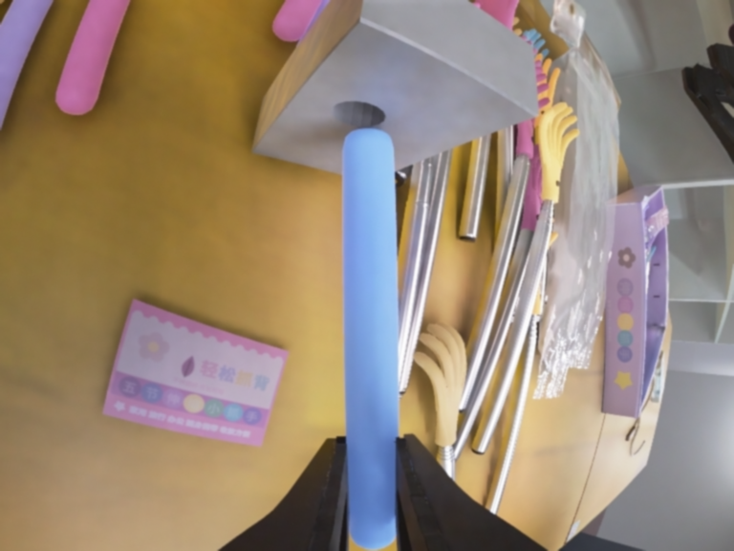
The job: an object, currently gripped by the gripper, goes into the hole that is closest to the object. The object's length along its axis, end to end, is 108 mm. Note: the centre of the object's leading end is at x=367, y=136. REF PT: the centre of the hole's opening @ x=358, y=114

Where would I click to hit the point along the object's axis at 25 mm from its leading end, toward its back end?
x=369, y=232

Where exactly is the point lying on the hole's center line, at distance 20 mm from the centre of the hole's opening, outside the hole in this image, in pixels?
x=348, y=189

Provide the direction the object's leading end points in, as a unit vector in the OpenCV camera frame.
[-0.01, -1.00, 0.07]

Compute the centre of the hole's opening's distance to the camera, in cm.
9.7 cm

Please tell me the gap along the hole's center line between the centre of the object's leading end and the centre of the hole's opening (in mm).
4.0

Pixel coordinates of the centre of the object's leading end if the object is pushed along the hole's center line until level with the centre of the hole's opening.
x=369, y=123

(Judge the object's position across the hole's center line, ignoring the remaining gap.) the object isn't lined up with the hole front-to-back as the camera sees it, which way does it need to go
forward, toward the camera

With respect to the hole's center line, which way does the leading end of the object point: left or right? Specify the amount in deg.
7° left

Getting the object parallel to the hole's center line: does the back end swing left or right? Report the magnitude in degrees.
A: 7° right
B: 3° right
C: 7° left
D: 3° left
C
